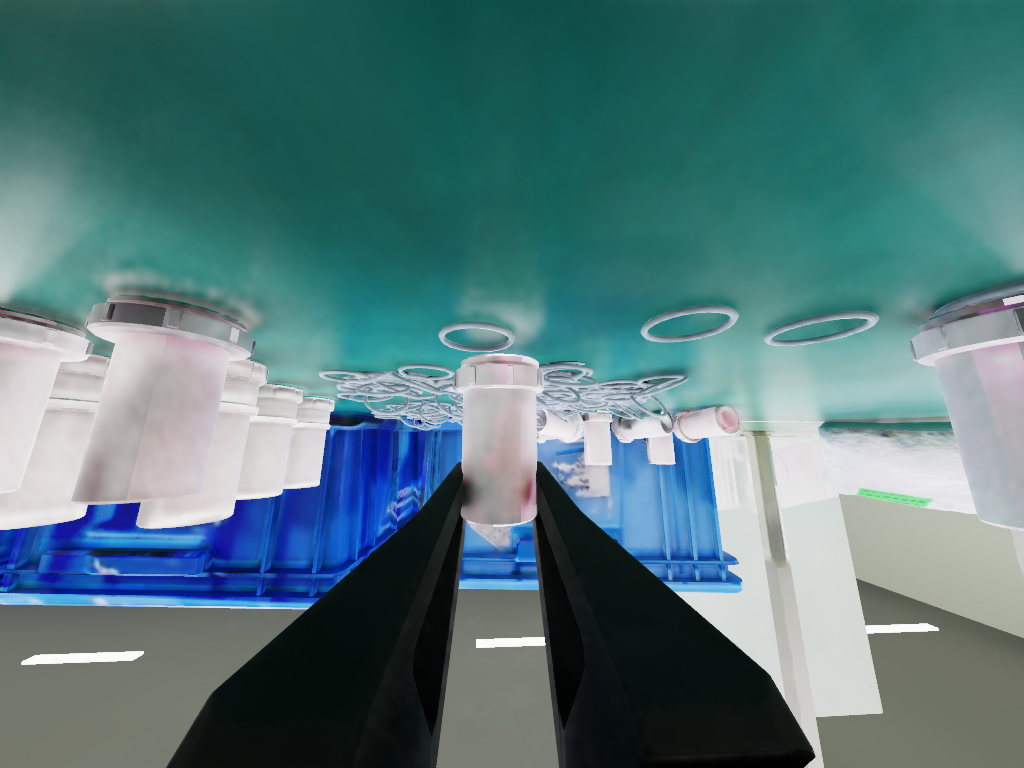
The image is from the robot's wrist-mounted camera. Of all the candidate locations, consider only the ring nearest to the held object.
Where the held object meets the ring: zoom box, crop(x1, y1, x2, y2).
crop(330, 270, 630, 570)
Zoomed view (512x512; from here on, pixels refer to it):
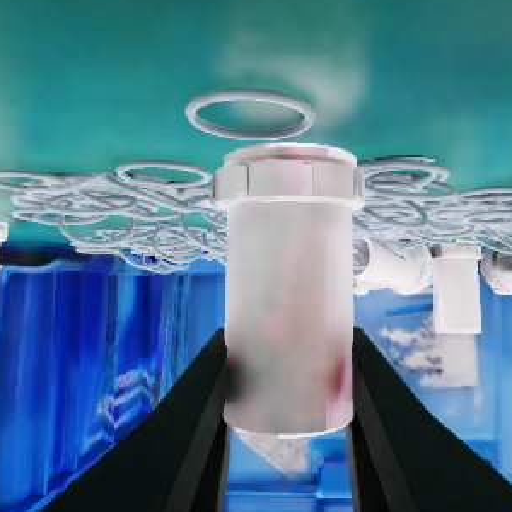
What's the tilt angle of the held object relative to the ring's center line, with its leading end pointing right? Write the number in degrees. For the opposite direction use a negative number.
-0.5
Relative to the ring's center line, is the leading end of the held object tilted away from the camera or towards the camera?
Towards
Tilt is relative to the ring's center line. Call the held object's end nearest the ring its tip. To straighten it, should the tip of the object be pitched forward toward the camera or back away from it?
The tip should be pitched back away from the camera.
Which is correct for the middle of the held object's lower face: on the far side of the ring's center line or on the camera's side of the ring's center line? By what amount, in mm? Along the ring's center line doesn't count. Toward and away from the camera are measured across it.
Far side, 8 mm
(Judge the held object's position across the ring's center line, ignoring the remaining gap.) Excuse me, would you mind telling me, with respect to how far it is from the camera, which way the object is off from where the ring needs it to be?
Too far from the camera
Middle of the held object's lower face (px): (290, 157)
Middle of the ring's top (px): (250, 121)
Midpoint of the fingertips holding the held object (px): (289, 349)
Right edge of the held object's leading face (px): (355, 158)
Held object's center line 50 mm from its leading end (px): (288, 415)
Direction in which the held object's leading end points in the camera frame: [0.00, -0.99, 0.13]
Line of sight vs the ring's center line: 70.4°
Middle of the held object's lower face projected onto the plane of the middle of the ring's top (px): (290, 135)
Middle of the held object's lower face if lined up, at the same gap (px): (250, 144)
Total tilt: 4.3°
